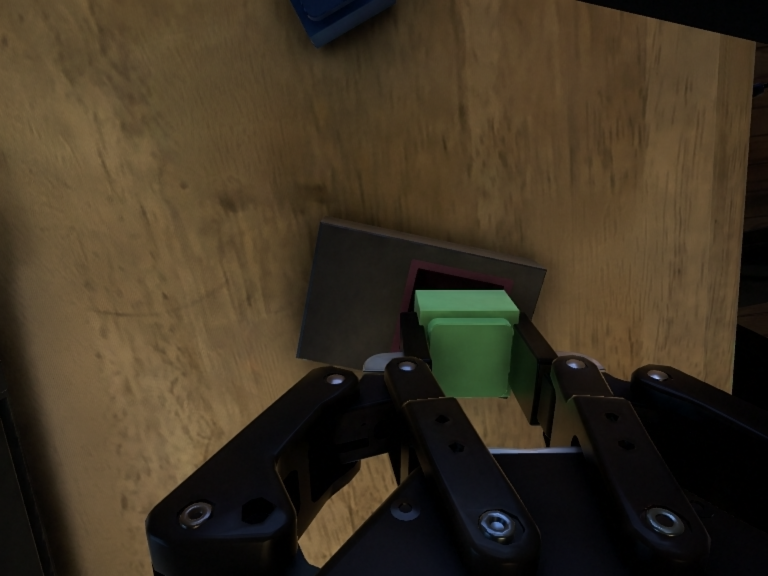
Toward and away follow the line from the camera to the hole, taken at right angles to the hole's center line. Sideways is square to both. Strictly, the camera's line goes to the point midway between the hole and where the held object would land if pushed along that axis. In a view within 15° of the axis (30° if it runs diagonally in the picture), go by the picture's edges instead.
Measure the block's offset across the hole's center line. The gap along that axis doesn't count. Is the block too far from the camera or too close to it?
Too far from the camera, by 3.2 mm.
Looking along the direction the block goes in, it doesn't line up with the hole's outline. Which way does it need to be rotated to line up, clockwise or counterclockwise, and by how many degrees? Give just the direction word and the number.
clockwise 11
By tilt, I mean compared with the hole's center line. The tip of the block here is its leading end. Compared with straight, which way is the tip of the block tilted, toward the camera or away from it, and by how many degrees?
Toward the camera, 4°
